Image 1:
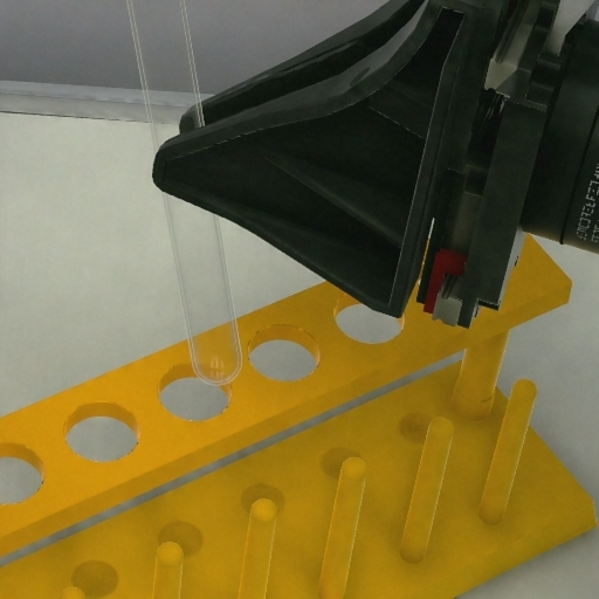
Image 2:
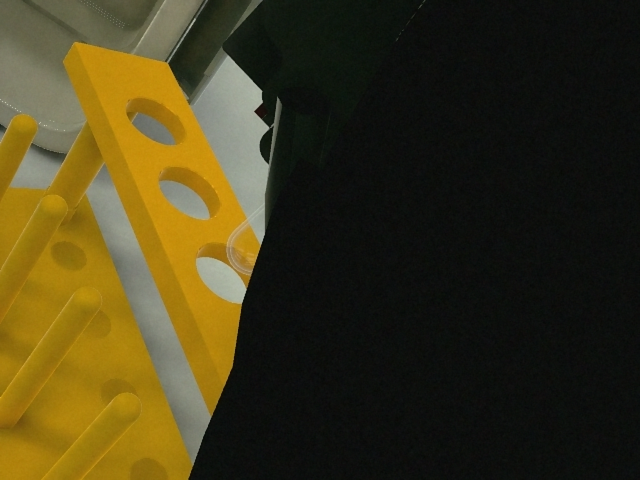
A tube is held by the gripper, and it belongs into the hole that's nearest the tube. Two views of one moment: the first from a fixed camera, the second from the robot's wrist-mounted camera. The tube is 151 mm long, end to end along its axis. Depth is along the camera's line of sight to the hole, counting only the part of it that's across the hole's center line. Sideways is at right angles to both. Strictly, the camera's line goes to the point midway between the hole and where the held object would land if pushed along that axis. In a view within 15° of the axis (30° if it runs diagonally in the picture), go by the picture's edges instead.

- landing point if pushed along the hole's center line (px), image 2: (217, 284)
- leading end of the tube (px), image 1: (220, 379)
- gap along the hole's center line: 0.0098 m
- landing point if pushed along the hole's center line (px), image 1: (218, 400)
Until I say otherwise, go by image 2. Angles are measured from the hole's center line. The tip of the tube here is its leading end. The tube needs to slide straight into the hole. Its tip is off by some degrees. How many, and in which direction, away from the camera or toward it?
15.6 degrees, toward the camera.
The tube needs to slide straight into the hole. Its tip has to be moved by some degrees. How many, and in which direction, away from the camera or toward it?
15.6 degrees, away from the camera.
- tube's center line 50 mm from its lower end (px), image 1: (197, 244)
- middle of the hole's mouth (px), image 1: (194, 390)
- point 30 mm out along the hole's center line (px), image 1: (201, 326)
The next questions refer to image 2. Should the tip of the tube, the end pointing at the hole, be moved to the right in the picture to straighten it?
Yes
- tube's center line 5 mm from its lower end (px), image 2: (246, 254)
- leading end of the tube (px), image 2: (234, 265)
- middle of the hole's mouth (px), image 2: (228, 272)
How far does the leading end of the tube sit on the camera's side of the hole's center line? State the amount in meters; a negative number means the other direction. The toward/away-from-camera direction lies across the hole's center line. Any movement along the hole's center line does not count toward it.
+0.0078
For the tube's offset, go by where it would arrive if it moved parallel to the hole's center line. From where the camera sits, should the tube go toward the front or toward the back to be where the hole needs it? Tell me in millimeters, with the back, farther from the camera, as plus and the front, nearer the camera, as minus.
+7.8 mm
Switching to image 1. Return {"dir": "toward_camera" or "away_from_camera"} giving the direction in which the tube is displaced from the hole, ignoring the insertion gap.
{"dir": "toward_camera"}
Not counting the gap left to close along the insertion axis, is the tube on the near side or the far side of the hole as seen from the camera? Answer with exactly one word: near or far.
near
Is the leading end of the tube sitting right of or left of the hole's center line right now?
right
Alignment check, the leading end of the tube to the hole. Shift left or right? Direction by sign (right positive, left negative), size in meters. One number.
-0.0073
